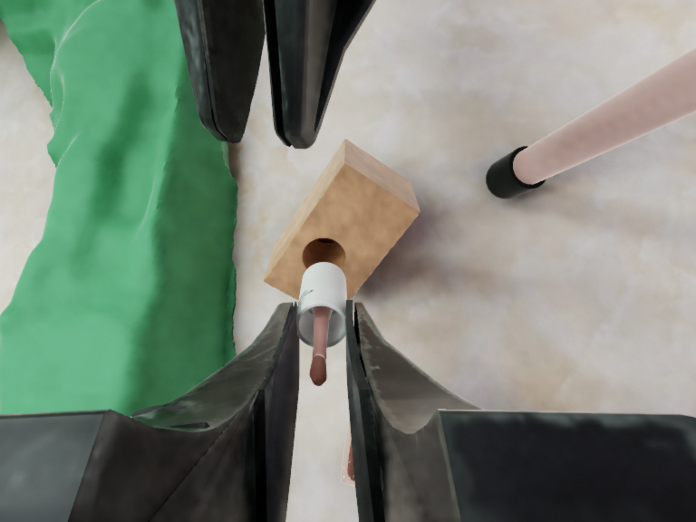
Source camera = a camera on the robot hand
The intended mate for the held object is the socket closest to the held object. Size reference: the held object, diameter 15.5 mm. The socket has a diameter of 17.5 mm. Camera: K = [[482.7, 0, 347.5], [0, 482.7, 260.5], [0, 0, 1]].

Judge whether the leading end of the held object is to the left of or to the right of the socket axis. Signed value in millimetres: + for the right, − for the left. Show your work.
Leading end at (324, 281), socket at (324, 257)
Gap along the axis ≈ 23.8 mm
Pushed straight in, it lands at (326, 249)
Its miss has a component of 2.1 px to the right
Scale that way ≈ 2.52 px/mm
Offset = 2.1 / 2.52 = 0.8 mm
Answer: 0.8
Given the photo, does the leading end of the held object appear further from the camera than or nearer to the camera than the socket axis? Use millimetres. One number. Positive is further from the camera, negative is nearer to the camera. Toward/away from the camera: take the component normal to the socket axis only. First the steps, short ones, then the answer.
Leading end at (324, 281), socket at (324, 257)
Gap along the axis ≈ 23.8 mm
Pushed straight in, it lands at (326, 249)
Its miss has a component of 8.0 px nearer to the camera
Scale that way ≈ 2.22 px/mm
Offset = 8.0 / 2.22 = 3.6 mm
Answer: -3.6
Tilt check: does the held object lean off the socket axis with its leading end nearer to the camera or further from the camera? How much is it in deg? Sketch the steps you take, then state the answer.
Leading end at (324, 281)
50 mm back along its center line: (318, 363)
If it were straight, that would be at (315, 381)
The difference has a component of 17.2 px nearer to the camera
At about 2.94 px/mm, that's 17.2 / 2.94 = 5.9 mm
Its tail end leans asin(5.9 / 50) = 7° that way, so its leading end points further from the camera
Answer: Further, 7 deg
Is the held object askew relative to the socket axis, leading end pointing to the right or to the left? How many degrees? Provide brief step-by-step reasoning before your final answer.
Leading end at (324, 281)
50 mm back along its center line: (318, 363)
If it were straight, that would be at (315, 381)
The difference has a component of 1.5 px to the right
At about 3.86 px/mm, that's 1.5 / 3.86 = 0.4 mm
Its tail end leans asin(0.4 / 50) = 0° that way
Answer: 0 deg
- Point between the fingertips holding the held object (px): (321, 298)
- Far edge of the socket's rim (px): (322, 276)
